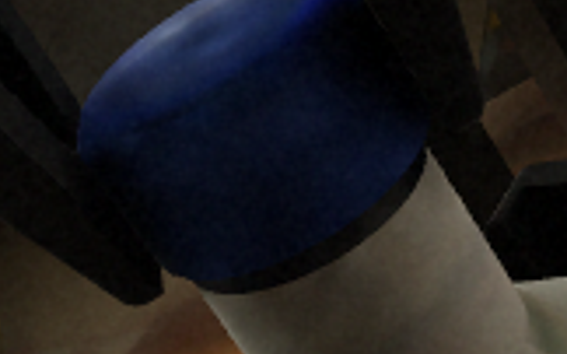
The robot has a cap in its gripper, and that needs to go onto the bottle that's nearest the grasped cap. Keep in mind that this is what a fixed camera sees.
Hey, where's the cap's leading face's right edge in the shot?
[421, 91]
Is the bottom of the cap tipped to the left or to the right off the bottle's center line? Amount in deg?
Right, 1 deg
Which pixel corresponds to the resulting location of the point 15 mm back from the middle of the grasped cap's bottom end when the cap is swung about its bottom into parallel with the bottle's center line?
[200, 48]
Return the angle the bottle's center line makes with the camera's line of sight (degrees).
64 deg
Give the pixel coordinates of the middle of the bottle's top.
[301, 205]
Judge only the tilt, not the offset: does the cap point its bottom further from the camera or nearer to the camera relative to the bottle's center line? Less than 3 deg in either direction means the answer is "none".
none
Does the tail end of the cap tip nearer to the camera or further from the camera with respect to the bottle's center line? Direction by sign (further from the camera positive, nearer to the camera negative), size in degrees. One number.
-1
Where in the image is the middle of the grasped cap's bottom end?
[285, 177]
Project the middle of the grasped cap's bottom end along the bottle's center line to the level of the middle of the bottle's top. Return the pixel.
[299, 197]
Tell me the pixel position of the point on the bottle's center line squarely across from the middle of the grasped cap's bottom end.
[287, 185]
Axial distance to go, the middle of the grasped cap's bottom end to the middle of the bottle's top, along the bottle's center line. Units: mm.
2.5 mm
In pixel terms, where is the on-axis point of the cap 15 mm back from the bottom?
[199, 50]
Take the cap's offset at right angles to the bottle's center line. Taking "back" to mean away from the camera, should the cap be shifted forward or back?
forward
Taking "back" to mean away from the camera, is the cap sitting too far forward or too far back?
too far back
